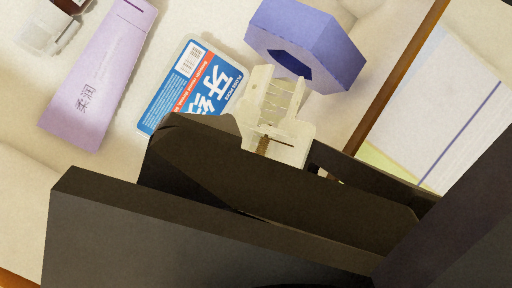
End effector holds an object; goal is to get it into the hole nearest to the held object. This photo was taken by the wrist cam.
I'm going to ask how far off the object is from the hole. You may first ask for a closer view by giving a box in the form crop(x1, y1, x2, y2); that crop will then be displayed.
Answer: crop(180, 0, 370, 190)
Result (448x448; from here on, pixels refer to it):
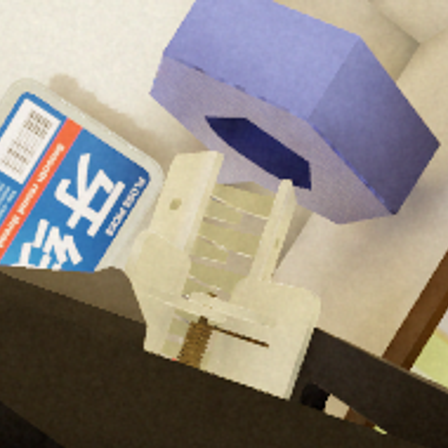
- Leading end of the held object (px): [240, 174]
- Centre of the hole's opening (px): [262, 151]
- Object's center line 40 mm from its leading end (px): [186, 328]
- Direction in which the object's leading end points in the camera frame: [0.33, -0.94, 0.00]
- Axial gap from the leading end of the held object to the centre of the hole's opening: 11.4 mm
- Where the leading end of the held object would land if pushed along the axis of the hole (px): [265, 135]

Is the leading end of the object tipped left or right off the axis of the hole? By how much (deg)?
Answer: Left, 13°

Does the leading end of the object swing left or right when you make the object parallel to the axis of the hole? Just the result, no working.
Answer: Right

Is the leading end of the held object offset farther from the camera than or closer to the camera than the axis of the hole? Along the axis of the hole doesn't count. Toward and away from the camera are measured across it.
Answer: Closer

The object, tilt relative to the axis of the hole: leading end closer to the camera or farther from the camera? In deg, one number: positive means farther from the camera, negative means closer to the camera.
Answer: 1
